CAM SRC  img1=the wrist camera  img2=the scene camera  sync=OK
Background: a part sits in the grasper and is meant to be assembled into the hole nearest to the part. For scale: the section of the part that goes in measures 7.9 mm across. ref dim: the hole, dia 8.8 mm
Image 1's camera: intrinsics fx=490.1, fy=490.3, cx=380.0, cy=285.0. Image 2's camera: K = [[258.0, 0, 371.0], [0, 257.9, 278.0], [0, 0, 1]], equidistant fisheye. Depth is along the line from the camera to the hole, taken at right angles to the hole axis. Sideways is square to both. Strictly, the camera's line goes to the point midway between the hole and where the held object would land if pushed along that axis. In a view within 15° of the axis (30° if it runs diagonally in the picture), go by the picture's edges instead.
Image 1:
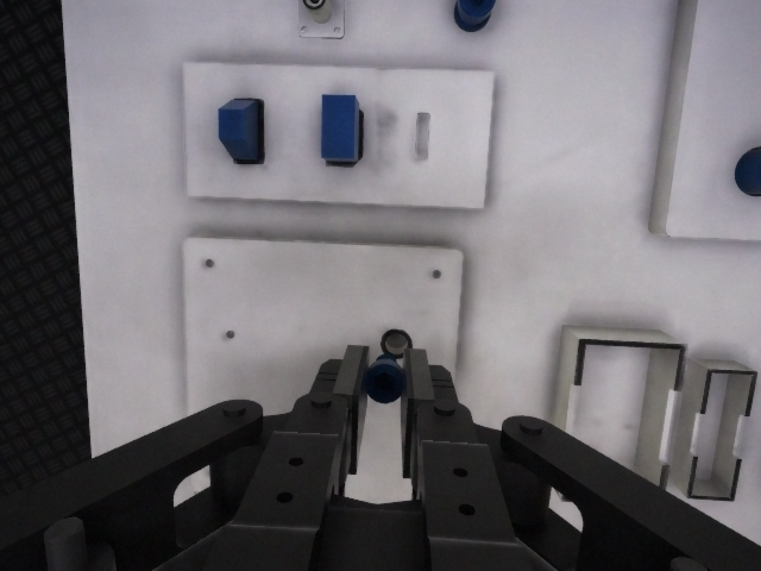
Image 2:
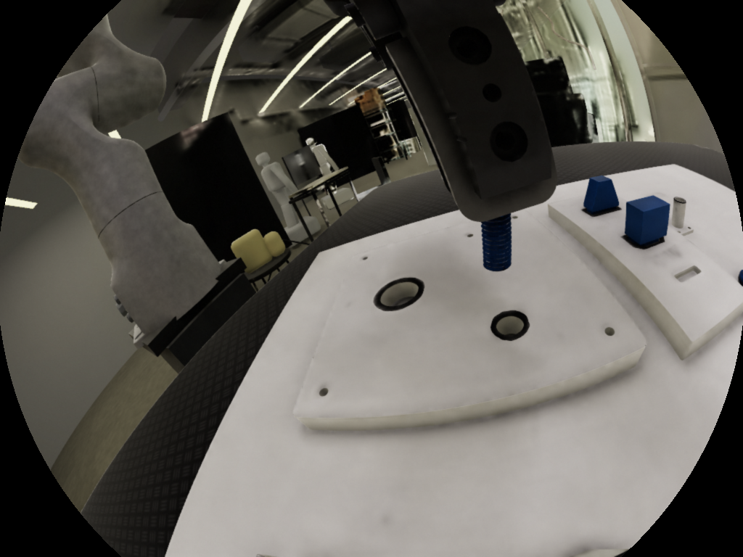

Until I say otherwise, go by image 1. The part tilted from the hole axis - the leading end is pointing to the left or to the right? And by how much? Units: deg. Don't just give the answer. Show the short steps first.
Leading end at (386, 364)
20 mm back along its center line: (385, 377)
If it were straight, that would be at (383, 384)
The difference has a component of 0.7 px to the right
At about 3.13 px/mm, that's 0.7 / 3.13 = 0.2 mm
Its rear end leans asin(0.2 / 20) = 1° that way, so its leading end points to the left
Answer: 1° left

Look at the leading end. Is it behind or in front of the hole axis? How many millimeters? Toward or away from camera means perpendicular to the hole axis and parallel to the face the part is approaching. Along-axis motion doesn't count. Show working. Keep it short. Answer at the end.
Image 1: leading end at (386, 364), hole at (396, 344)
Image 2: leading end at (497, 263), hole at (509, 324)
Let g be the gap along the axis, d the offset away from image 1's camera, and s the offset to the right in image 1
s ≈ -3.3 mm
In image 1 it looks 7.4 mm out along the axis: 0.29 g + 0.96 d + 0.03 s = 7.4
In image 2 it looks 16.5 mm out along the axis: 0.7 g - 0.15 d - 0.7 s = 16.5
Solving: g = 20.6 mm, d = 1.6 mm
Answer: 1.6 mm behind

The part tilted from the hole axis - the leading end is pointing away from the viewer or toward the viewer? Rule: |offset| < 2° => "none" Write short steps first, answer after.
If it were straight, the part would be seen about 19° from end-on
It's seen about 12° from end-on
Its rear end leans 19 - 12 = 7° toward the viewer, so its leading end points away from the viewer
Answer: away
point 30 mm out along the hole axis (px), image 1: (395, 369)
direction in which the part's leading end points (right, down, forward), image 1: [0.03, -0.06, 1.00]
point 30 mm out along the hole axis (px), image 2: (501, 237)
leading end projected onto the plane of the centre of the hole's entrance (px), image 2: (502, 318)
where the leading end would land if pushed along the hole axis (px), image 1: (388, 347)
